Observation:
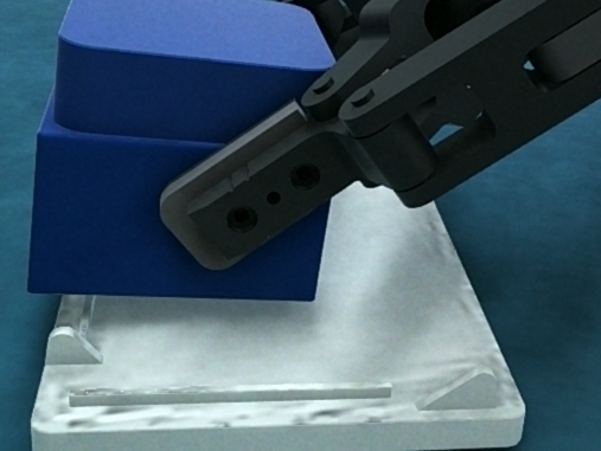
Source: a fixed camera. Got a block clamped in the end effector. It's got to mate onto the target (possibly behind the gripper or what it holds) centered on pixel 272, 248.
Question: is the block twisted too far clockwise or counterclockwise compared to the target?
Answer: counterclockwise
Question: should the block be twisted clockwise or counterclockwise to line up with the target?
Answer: clockwise
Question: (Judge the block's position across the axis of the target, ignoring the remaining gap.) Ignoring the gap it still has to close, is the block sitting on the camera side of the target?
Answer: Yes
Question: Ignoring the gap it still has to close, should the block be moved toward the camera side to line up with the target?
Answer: No
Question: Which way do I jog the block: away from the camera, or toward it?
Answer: away
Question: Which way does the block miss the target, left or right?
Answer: left
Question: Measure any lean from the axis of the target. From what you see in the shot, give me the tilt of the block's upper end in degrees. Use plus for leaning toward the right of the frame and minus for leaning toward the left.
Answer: 5°
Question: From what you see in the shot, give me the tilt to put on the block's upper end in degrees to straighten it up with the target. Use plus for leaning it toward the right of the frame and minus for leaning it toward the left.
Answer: -5°
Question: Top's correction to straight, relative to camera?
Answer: 2° toward the camera.
